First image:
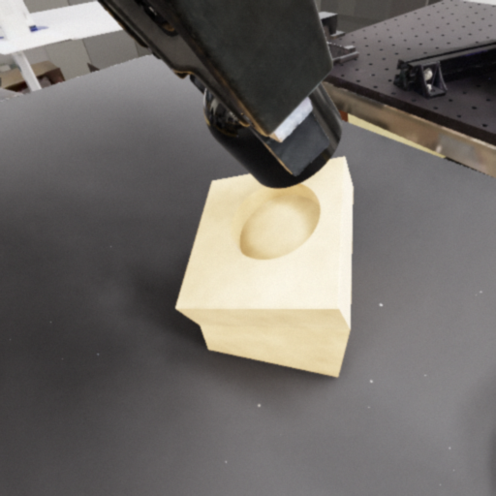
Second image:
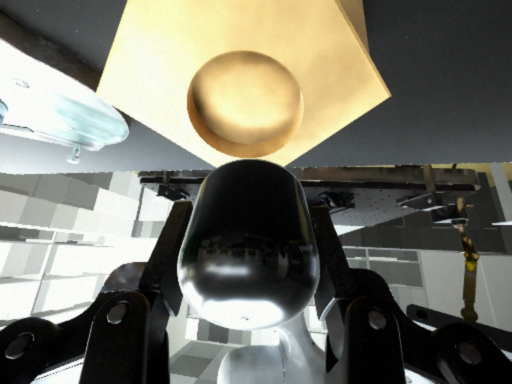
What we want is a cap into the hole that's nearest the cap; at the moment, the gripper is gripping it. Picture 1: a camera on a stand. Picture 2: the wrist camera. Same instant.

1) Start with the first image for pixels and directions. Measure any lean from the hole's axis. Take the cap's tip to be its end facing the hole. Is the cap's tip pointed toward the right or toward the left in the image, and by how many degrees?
Toward the right, 12°

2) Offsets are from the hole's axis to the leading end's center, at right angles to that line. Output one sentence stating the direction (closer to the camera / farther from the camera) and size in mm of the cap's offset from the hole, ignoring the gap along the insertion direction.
The cap is 12.4 mm farther from the camera.

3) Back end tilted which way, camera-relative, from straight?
Toward the camera.

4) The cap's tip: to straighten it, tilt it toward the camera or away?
Toward, by 4°.
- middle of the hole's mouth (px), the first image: (273, 218)
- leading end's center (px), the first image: (293, 143)
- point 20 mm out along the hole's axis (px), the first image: (260, 196)
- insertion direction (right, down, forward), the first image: [0.40, 0.52, 0.76]
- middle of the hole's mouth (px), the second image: (245, 116)
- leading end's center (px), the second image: (251, 204)
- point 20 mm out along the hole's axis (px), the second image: (243, 142)
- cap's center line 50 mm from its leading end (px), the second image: (247, 311)
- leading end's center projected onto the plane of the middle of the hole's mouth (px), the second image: (253, 161)
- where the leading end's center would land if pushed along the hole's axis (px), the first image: (309, 182)

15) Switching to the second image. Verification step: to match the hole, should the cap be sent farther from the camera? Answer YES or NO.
NO

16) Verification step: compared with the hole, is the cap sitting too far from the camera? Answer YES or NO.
YES
